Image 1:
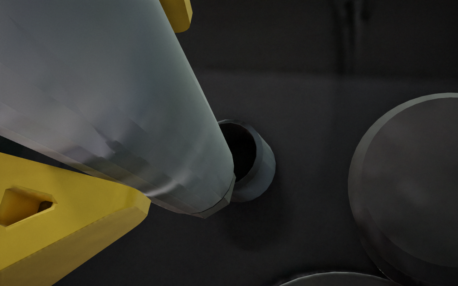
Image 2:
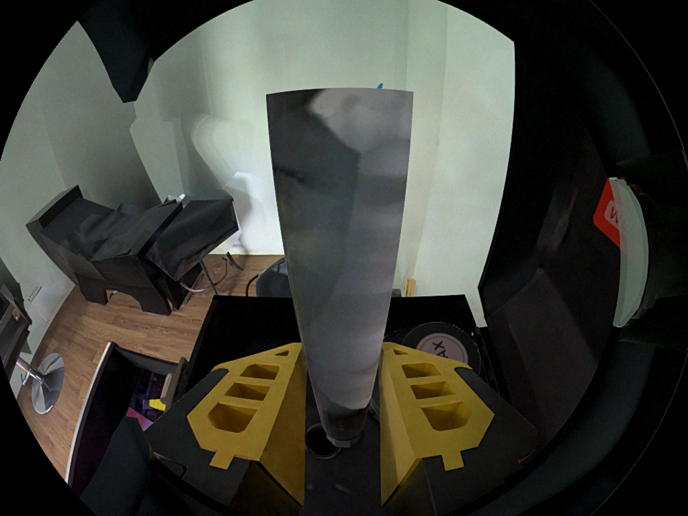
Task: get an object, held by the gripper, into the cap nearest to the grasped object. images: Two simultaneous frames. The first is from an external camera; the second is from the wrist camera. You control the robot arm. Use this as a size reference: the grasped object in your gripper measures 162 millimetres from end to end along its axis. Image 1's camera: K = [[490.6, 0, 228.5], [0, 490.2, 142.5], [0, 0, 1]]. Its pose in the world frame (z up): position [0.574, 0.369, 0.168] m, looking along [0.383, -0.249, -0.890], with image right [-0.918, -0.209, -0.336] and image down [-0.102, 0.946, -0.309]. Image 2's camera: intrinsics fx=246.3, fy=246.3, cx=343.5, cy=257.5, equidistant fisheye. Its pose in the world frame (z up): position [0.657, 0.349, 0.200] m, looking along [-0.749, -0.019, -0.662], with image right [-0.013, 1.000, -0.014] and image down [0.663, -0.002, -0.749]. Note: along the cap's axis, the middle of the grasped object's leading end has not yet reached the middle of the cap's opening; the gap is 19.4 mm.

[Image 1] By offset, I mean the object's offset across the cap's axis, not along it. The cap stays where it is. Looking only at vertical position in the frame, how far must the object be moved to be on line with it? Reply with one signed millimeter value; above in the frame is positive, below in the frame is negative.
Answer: +14.8 mm

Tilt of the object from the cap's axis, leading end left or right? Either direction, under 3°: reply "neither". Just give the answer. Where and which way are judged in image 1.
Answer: left

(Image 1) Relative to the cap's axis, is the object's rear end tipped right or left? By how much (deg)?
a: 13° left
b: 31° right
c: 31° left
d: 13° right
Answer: d

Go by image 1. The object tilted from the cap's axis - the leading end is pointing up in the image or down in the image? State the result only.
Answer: up

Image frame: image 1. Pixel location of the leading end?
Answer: (200,183)

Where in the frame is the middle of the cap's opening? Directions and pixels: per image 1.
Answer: (224,153)

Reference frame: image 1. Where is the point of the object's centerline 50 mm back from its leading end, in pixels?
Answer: (158,133)

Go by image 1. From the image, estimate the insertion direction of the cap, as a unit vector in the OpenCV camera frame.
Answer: [0.34, 0.31, 0.89]

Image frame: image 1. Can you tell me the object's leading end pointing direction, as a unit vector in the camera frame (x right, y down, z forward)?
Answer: [0.11, 0.27, 0.96]

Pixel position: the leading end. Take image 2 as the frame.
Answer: (343,433)

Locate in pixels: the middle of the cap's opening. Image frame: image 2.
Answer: (322,440)

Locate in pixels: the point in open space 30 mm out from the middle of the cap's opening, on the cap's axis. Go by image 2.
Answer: (317,434)

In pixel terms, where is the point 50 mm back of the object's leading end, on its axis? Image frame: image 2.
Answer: (342,393)

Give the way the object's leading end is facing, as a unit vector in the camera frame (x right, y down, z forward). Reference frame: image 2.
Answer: [0.01, 0.89, 0.46]

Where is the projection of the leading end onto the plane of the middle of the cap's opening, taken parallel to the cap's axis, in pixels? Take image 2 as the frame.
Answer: (344,436)

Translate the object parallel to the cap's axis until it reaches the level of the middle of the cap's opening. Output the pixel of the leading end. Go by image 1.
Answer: (223,197)

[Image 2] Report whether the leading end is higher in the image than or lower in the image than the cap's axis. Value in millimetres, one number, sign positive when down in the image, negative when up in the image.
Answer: -2.7

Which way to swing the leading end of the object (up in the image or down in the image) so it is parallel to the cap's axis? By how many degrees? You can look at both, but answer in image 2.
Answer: up, 14°
